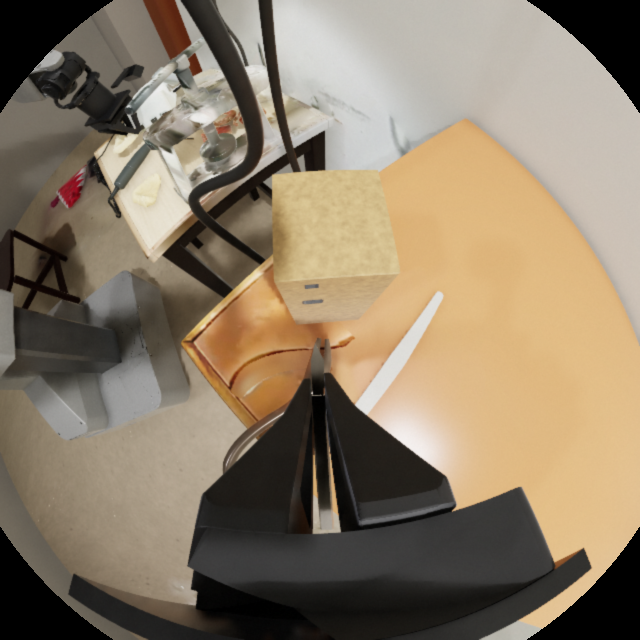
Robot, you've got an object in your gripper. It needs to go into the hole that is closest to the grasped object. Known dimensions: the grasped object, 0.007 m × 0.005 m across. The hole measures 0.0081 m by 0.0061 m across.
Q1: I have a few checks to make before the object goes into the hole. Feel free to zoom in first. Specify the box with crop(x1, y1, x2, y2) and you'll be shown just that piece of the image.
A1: crop(220, 270, 390, 440)
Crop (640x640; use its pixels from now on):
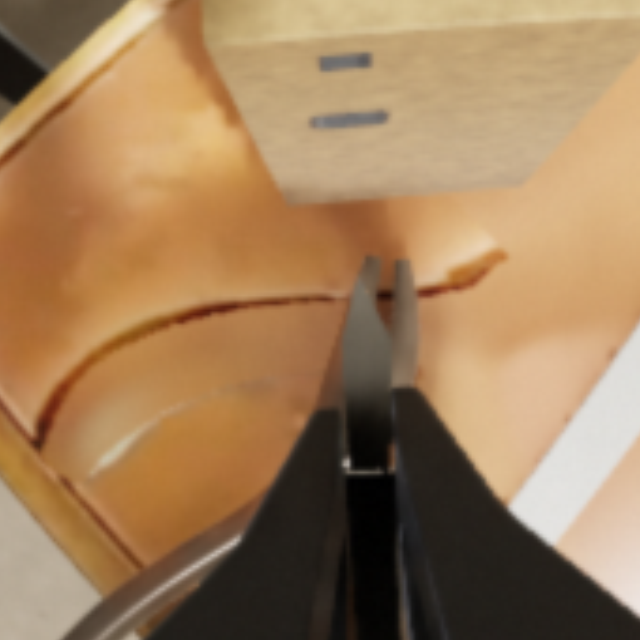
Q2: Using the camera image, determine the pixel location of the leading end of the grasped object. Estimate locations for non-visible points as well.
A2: x=359, y=274
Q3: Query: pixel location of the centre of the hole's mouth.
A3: x=349, y=120
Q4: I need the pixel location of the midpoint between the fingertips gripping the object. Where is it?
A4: x=368, y=438
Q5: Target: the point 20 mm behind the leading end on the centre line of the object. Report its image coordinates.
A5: x=368, y=437
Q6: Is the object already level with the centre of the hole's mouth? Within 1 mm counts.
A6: No
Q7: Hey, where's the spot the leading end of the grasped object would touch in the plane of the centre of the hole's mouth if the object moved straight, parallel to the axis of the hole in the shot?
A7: x=347, y=132
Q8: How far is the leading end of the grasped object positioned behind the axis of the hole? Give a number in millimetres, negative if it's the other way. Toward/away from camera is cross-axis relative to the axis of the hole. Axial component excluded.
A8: +6.1
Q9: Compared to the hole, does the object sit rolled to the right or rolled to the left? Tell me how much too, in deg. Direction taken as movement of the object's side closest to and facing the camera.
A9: Hard to tell from this view: probably between 25° left and 6° right. I'd look again from closer, or from another side.
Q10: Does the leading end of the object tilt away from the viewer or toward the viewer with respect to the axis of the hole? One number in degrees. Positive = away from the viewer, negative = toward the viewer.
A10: -2
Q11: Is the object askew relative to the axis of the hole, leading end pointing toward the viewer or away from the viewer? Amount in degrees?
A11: Toward, 2°
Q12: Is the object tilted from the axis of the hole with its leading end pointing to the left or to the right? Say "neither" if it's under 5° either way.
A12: neither
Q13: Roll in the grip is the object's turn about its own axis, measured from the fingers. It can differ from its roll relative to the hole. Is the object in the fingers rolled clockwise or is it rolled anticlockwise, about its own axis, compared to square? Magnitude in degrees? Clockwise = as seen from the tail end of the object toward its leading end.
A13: Unclear from this view: probably between 19° clockwise and 12° anticlockwise. I'd look again from closer, or from another side.
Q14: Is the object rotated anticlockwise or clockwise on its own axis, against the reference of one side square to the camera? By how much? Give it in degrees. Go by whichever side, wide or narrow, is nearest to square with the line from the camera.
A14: Can't tell exactly from this view: somewhere between 13° clockwise and 18° anticlockwise. I'd look again from closer, or from another side.
